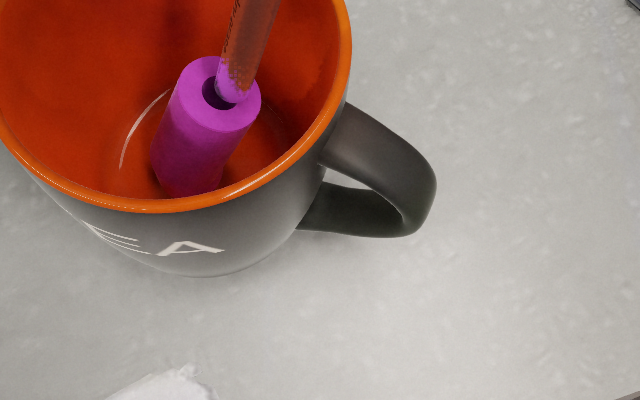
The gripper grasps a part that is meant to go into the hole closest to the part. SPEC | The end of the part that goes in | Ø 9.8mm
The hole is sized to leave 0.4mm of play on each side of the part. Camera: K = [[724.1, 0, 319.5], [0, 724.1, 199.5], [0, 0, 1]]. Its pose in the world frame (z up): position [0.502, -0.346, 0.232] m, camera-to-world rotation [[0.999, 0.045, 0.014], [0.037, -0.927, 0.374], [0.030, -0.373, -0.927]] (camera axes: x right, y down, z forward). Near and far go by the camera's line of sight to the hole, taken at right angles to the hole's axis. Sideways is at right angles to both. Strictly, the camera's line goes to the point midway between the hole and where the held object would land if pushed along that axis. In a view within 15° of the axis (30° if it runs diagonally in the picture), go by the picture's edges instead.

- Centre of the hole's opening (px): (220, 92)
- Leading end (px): (232, 88)
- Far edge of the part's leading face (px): (239, 74)
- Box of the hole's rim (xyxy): [201, 75, 239, 110]
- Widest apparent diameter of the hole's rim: 40 px
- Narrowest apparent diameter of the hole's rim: 32 px
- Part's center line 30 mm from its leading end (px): (249, 27)
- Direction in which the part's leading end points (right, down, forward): [-0.25, 0.33, 0.91]
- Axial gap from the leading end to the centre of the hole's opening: 2.5 mm
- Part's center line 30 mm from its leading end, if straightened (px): (267, 25)
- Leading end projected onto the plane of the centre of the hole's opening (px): (229, 92)

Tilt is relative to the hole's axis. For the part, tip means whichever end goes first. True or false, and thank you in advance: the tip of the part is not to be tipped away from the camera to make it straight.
True

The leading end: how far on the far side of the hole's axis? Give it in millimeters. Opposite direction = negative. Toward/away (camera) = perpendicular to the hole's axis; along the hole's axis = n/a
1.5

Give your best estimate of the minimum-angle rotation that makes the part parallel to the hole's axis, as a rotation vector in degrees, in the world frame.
[-3, 8, 1]

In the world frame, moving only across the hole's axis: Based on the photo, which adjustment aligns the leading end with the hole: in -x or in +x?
-x

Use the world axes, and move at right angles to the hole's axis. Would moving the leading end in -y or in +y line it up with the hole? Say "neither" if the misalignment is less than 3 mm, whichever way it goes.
neither

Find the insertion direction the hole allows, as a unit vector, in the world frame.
[-0.35, -0.03, -0.94]

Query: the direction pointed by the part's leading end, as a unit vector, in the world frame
[-0.22, 0.02, -0.98]
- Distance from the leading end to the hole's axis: 2.5 mm
